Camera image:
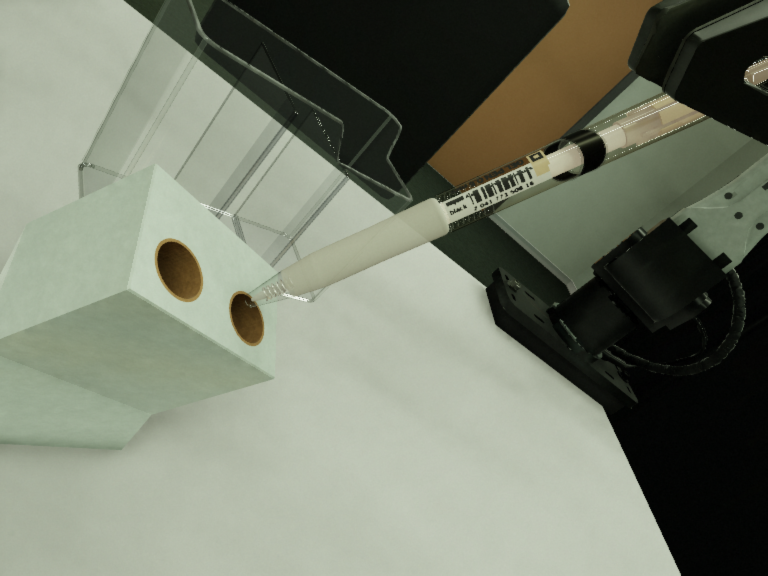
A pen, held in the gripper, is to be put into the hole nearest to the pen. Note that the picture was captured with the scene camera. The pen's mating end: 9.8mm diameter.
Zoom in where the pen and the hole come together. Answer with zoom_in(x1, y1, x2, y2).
zoom_in(160, 200, 360, 400)
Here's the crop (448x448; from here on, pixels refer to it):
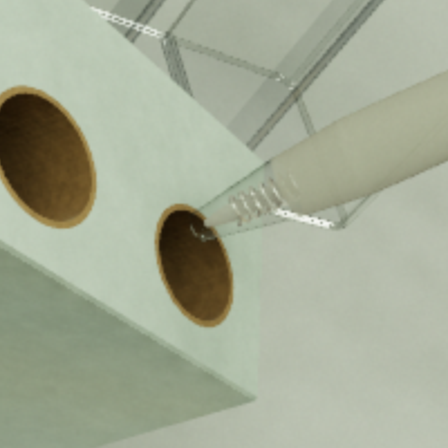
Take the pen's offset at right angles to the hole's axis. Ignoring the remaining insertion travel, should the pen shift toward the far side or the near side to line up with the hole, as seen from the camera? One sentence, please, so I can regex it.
It should shift toward the far side.
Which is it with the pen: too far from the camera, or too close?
Too close to the camera, 2.0 mm.
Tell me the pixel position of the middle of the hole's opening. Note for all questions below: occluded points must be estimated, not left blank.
[196, 265]
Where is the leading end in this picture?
[195, 228]
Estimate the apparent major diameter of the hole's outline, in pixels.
116 px
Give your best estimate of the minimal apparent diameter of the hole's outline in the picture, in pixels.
63 px
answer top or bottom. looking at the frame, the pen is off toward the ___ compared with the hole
top
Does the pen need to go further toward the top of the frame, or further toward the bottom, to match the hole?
Further toward the bottom
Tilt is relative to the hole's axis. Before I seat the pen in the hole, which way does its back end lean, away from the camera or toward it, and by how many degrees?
Away from the camera, by 14 degrees.
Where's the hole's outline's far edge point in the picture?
[224, 254]
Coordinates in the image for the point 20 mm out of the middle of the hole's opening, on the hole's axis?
[338, 217]
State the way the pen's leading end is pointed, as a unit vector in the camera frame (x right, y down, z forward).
[-0.91, 0.40, 0.06]
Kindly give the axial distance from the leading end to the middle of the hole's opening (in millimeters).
2.8 mm
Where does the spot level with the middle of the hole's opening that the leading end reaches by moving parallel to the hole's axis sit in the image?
[175, 235]
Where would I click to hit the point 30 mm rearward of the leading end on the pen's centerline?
[423, 126]
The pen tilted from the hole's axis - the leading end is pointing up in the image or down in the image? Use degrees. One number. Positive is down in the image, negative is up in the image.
5
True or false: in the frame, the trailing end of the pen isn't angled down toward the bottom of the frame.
True
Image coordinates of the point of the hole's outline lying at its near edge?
[164, 276]
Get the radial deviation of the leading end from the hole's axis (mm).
4.6 mm
